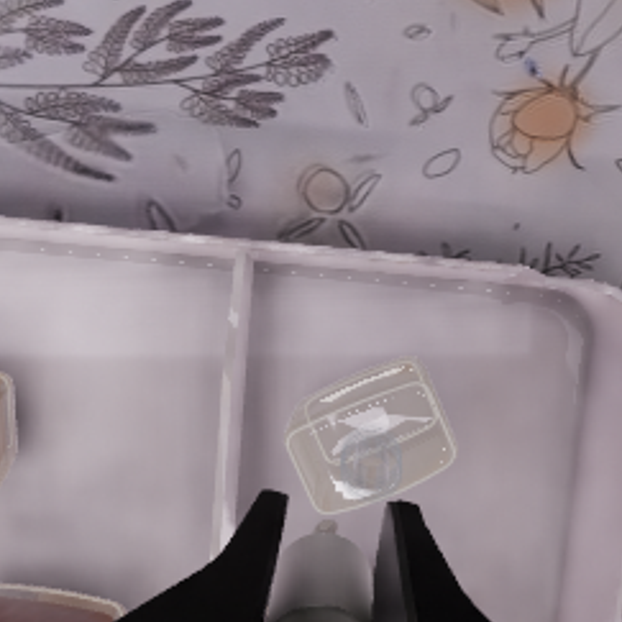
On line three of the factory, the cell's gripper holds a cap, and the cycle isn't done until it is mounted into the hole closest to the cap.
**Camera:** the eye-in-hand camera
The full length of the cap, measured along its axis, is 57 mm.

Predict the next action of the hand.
Move the cap 7.8 mm right and 8.3 mm closer to the camera. Then guide it straight in.
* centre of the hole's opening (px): (371, 474)
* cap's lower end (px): (325, 524)
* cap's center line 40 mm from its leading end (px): (321, 609)
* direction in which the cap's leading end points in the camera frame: [-0.06, -0.20, 0.98]
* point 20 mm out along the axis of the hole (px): (371, 509)
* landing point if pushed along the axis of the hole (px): (326, 516)
